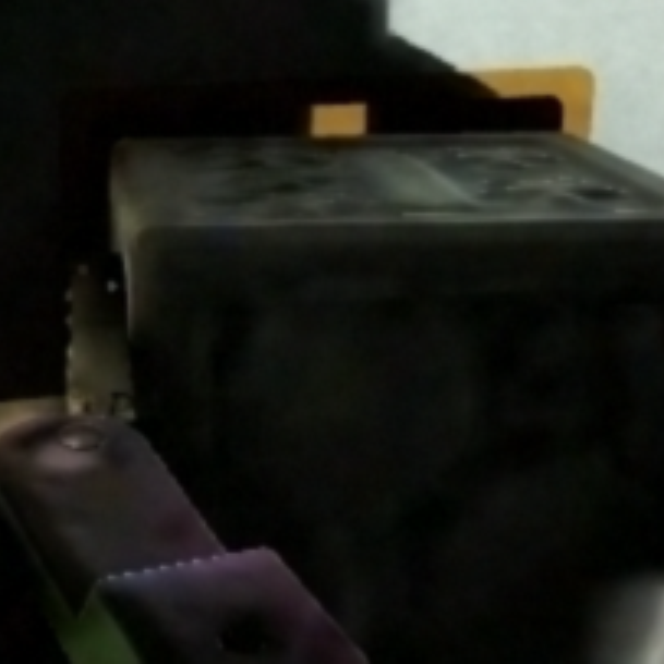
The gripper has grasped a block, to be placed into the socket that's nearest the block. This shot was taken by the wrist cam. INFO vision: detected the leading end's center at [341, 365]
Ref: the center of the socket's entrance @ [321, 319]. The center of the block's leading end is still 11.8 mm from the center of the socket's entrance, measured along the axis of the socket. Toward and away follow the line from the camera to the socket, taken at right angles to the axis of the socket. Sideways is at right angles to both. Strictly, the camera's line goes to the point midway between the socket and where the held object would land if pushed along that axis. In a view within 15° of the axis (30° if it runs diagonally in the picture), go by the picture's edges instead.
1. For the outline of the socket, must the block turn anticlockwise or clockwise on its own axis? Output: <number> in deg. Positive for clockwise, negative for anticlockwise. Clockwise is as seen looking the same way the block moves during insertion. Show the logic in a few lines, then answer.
Across its leading end, its midline runs from [112, 368] to [572, 362]
Matched to the socket, that would run from [112, 374] to [572, 356]
So it's rolled about 1° clockwise
=> -1
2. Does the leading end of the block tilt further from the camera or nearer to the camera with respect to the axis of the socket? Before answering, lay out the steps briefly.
If it were straight, the block would be seen about 33° from end-on
It's seen about 19° from end-on
Its back end leans 33 - 19 = 14° nearer to the camera, so its leading end points further from the camera
=> Further
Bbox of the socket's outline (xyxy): [87, 94, 564, 523]
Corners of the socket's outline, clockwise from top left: [87, 116], [564, 94], [532, 502], [100, 523]
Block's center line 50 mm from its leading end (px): [441, 530]
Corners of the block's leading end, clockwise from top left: [109, 137], [576, 130], [568, 586], [114, 592]
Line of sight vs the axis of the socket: 31 degrees
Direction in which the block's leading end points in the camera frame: [0.01, -0.11, 0.99]
